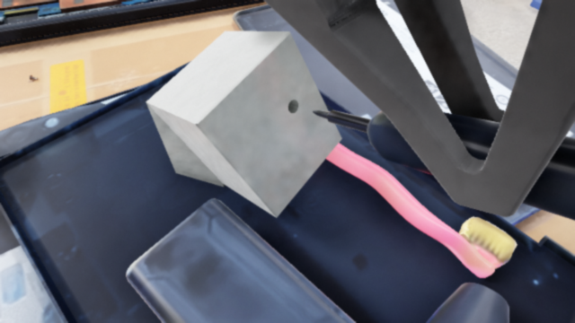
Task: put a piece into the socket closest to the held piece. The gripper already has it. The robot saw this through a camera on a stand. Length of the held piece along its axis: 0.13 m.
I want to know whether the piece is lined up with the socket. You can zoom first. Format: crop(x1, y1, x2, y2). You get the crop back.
crop(270, 50, 390, 170)
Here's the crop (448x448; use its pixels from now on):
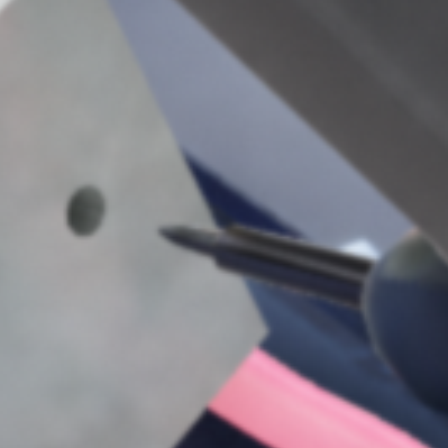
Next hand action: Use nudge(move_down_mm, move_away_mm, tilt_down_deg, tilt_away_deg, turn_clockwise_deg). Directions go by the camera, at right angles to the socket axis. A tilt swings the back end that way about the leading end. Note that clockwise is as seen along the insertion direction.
nudge(-0.1, 0.0, 0, -1, 0)
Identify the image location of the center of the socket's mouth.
(86, 211)
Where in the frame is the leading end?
(160, 230)
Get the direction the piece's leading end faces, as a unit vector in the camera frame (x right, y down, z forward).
[-0.66, -0.29, 0.70]
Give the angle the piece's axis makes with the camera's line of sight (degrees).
47 degrees
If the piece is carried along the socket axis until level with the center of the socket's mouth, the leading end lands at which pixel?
(86, 212)
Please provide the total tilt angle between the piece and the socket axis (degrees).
1 degree
